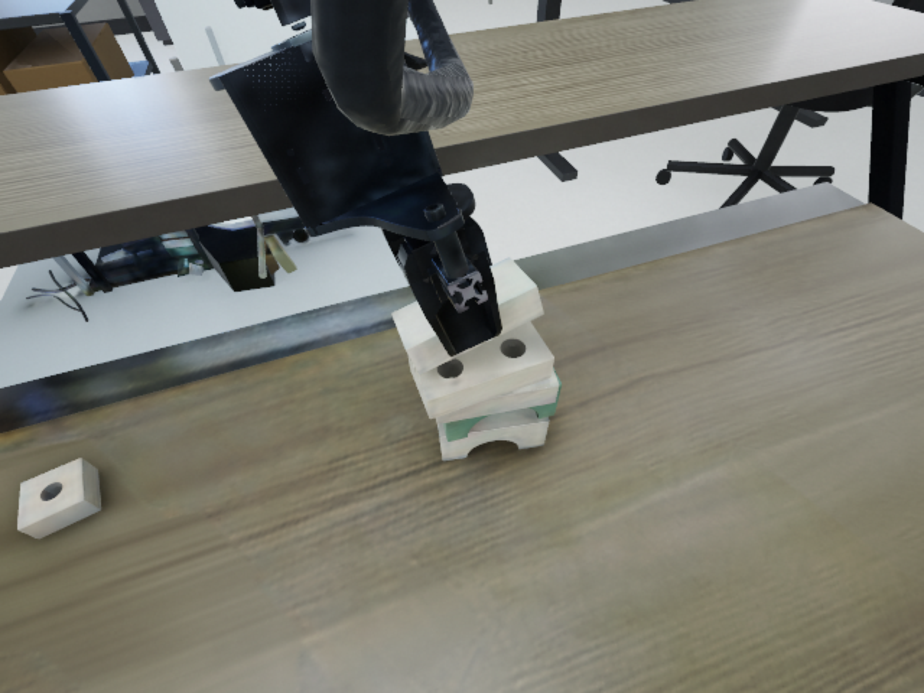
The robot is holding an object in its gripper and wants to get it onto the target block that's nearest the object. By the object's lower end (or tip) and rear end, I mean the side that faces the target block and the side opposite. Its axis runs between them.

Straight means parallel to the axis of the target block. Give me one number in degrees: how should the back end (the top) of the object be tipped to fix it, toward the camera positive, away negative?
+7.3°

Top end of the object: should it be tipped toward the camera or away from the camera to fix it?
toward

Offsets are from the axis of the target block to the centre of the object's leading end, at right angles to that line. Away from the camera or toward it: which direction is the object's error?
Away from the camera.

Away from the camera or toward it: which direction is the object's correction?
Toward the camera.

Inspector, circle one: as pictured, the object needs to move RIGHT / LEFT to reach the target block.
Right

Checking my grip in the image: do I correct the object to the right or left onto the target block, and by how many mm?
Right, 4 mm

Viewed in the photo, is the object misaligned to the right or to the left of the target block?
Left

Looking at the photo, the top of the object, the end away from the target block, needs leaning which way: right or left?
right

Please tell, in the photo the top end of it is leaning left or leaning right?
left
